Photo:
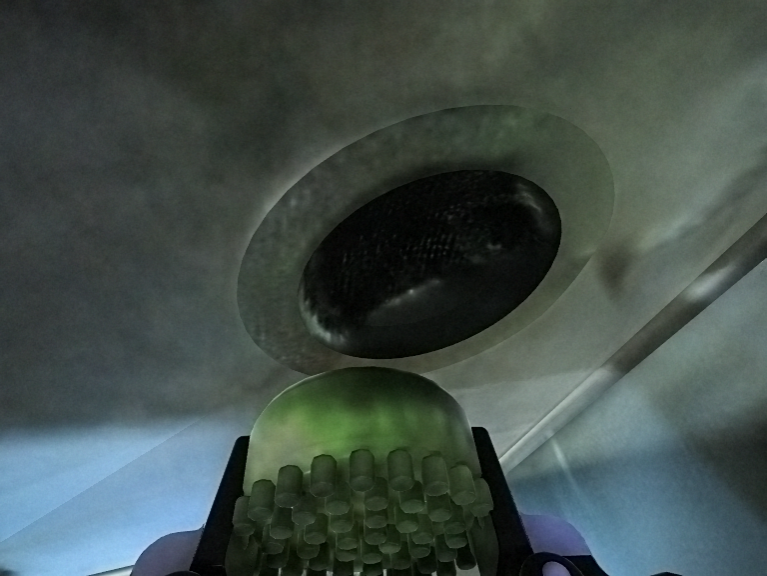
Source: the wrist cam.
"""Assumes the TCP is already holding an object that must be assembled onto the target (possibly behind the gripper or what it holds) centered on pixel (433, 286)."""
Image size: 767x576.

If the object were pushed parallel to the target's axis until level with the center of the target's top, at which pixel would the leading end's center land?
(341, 345)

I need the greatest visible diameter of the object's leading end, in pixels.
203 px

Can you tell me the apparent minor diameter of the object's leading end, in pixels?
121 px

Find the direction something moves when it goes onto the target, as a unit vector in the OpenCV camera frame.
[-0.25, -0.75, 0.61]

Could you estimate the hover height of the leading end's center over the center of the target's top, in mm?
30.7 mm

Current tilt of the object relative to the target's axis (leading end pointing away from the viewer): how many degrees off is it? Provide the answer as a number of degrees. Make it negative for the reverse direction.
+15

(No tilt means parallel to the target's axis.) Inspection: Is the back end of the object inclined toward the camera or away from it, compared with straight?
The back end is inclined 15° toward the camera.

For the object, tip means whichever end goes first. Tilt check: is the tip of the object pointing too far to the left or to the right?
right

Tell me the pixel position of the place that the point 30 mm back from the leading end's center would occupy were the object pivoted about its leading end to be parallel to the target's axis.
(388, 545)

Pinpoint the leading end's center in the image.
(361, 431)

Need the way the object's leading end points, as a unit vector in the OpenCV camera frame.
[-0.08, -0.60, 0.79]

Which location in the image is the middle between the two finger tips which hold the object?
(364, 448)

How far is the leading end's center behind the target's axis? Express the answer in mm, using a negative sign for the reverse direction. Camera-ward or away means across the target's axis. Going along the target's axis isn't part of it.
+15.7
